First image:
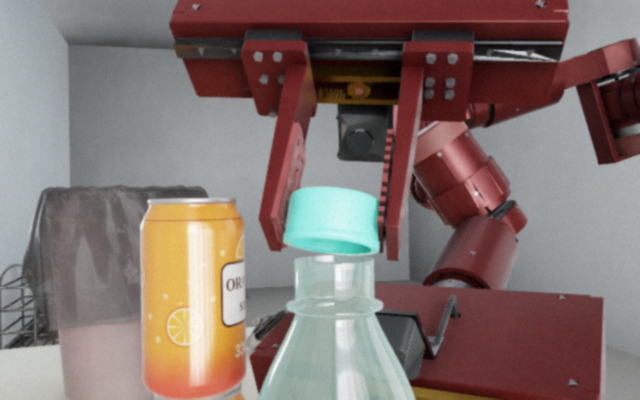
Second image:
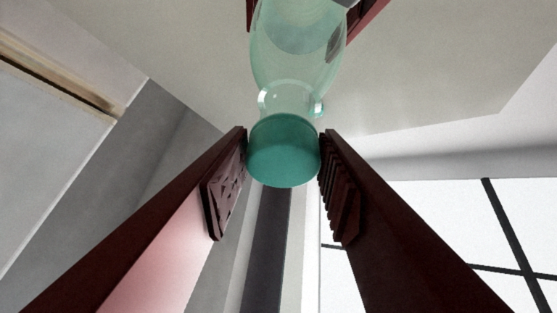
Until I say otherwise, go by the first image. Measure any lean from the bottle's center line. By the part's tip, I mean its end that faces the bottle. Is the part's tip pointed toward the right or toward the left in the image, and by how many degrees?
Toward the left, 6.6°

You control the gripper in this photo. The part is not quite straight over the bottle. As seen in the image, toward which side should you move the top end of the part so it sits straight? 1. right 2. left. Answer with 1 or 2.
2

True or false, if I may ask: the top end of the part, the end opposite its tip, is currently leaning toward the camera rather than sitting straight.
False

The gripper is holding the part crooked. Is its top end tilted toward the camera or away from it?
away

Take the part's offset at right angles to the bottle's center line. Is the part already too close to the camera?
Yes

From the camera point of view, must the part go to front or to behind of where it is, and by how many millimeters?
To behind, 2.2 mm

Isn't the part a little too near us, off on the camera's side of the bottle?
Yes

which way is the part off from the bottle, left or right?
left
